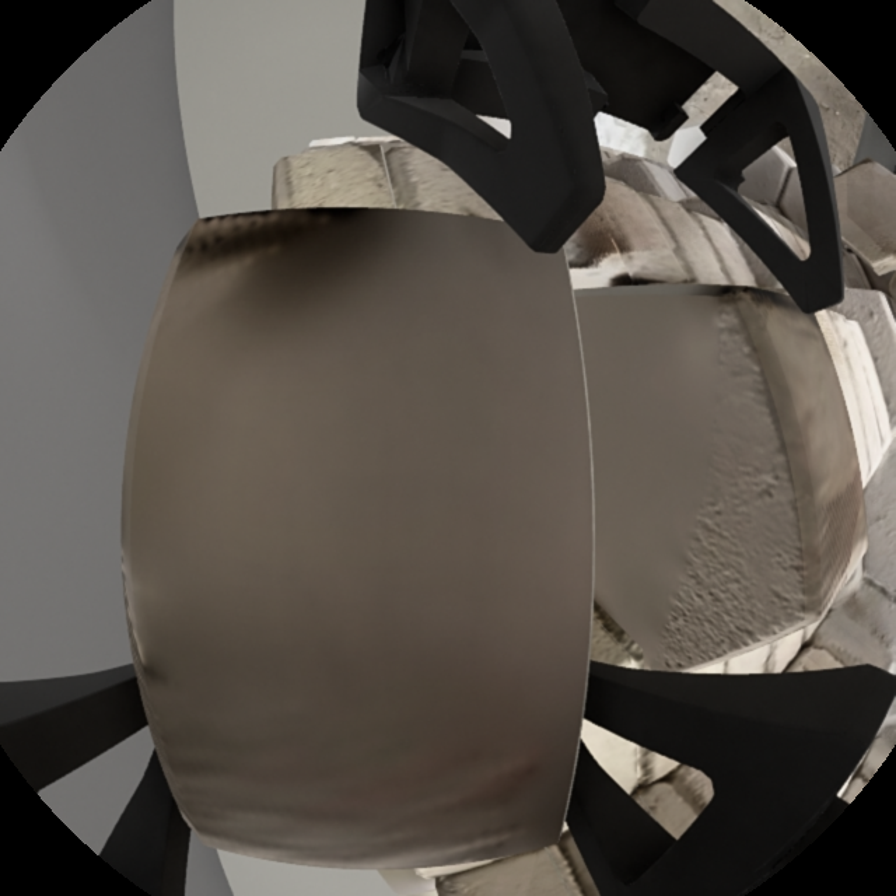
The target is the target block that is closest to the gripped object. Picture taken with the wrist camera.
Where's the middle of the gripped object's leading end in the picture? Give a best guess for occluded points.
(461, 532)

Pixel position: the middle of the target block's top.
(622, 491)

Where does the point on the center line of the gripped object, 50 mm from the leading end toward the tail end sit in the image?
(334, 531)

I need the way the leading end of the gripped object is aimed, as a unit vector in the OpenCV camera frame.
[0.99, 0.03, 0.17]

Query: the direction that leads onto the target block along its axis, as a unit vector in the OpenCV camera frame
[0.96, -0.20, 0.22]

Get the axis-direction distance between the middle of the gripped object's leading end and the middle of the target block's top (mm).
86 mm

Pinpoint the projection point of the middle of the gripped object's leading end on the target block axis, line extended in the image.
(459, 540)

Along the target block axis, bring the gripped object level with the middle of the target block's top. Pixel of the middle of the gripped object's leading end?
(631, 482)

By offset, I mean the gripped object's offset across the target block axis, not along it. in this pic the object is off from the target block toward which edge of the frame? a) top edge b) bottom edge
a

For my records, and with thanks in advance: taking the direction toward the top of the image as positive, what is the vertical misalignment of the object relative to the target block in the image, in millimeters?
+3 mm

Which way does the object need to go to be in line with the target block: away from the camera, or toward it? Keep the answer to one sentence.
It needs to go away from the camera.

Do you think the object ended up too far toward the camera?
Yes

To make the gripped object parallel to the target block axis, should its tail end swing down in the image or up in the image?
down

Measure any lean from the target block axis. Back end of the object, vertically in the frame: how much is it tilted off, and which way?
13°, up

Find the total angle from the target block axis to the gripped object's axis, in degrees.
13 deg
